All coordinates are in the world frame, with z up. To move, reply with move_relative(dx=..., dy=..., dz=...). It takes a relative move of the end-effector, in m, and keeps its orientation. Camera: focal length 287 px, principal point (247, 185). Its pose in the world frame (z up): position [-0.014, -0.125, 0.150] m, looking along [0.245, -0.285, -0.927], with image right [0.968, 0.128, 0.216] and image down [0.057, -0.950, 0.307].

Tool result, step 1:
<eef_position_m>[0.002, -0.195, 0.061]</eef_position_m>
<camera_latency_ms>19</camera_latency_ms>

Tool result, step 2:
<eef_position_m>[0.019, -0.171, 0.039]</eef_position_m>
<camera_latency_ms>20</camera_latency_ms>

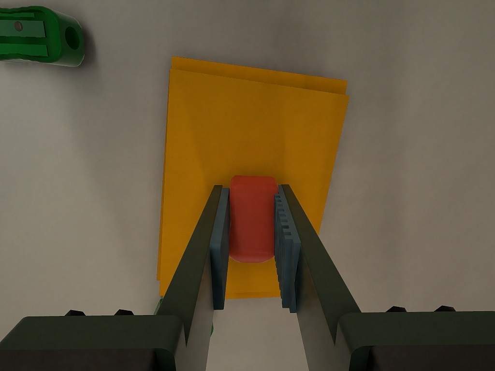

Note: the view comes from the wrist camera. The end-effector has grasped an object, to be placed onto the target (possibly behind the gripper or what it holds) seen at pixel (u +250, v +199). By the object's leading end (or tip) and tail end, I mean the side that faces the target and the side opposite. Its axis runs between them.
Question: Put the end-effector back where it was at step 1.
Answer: move_relative(dx=-0.017, dy=-0.024, dz=0.022)
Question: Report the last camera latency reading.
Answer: 20 ms
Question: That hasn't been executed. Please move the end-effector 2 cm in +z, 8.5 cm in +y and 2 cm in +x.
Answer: move_relative(dx=0.020, dy=0.085, dz=0.020)
